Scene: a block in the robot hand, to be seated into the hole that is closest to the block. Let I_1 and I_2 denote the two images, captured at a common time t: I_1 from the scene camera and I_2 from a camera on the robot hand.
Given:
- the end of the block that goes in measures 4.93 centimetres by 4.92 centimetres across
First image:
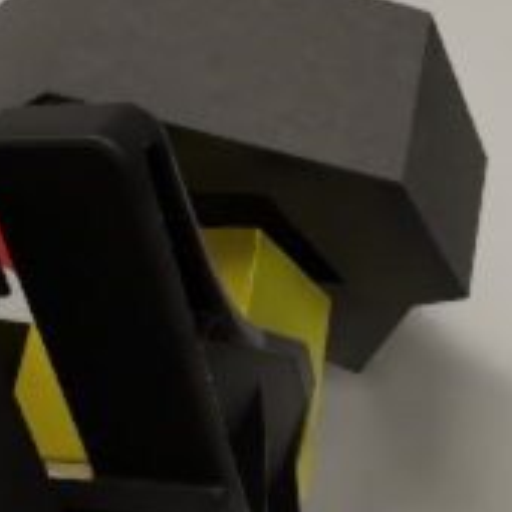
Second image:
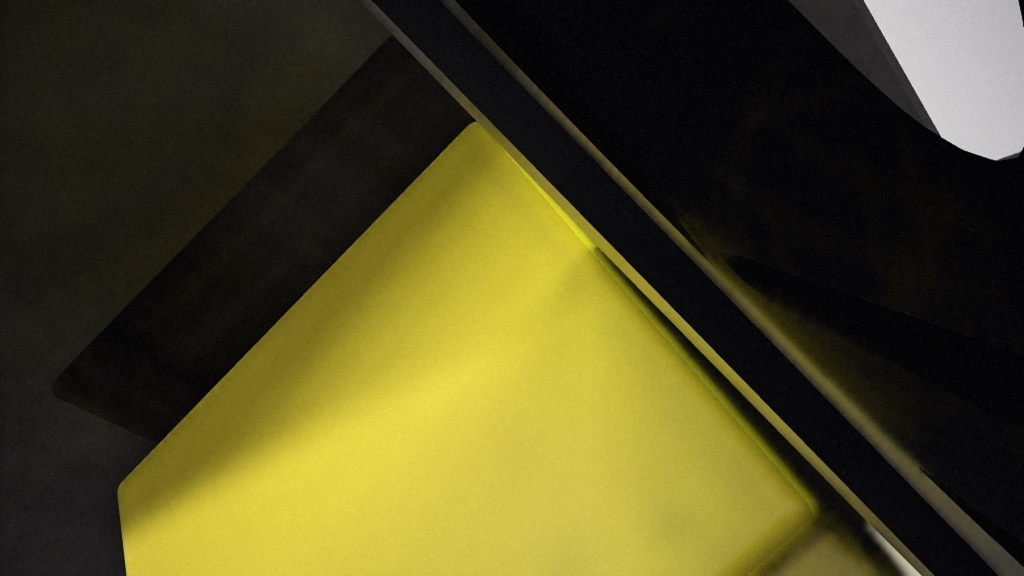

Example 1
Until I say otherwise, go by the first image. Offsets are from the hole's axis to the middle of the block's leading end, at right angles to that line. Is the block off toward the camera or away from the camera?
away from the camera

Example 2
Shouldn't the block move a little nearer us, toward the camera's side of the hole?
Yes

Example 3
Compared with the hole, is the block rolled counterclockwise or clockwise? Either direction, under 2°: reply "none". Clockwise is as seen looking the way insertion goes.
none

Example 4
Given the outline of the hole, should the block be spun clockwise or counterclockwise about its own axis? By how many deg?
counterclockwise, 1°

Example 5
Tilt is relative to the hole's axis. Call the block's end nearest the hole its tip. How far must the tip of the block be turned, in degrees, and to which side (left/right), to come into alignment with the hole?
4 degrees, right

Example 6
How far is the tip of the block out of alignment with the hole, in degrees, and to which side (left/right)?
4 degrees, left

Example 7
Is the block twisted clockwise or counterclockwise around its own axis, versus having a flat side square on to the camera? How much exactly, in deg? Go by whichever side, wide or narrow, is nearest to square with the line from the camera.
counterclockwise, 28°
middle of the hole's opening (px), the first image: (206, 238)
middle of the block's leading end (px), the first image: (202, 264)
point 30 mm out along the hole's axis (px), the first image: (172, 366)
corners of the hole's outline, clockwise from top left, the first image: (46, 185), (266, 194), (346, 284), (160, 271)
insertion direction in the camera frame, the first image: [0.16, -0.90, 0.41]
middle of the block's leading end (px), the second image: (453, 410)
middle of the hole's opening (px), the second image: (421, 335)
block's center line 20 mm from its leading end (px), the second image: (527, 548)
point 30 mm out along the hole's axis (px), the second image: (515, 557)
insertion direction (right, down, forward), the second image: [-0.32, -0.57, 0.75]
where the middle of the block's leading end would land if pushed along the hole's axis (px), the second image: (443, 387)
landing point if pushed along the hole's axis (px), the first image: (205, 249)
